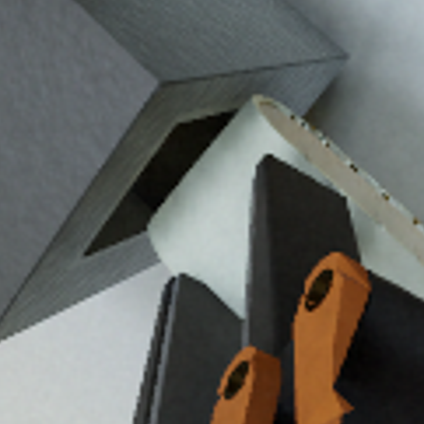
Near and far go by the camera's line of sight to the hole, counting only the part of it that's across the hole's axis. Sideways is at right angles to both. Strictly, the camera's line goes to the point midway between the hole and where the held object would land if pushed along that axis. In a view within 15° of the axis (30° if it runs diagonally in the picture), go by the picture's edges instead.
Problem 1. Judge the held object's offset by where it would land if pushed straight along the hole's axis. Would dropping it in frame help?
Yes

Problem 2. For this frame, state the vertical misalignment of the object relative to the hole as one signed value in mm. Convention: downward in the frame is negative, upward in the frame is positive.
+10.5 mm

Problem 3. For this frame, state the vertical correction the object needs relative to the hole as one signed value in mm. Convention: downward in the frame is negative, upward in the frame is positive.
-10.5 mm
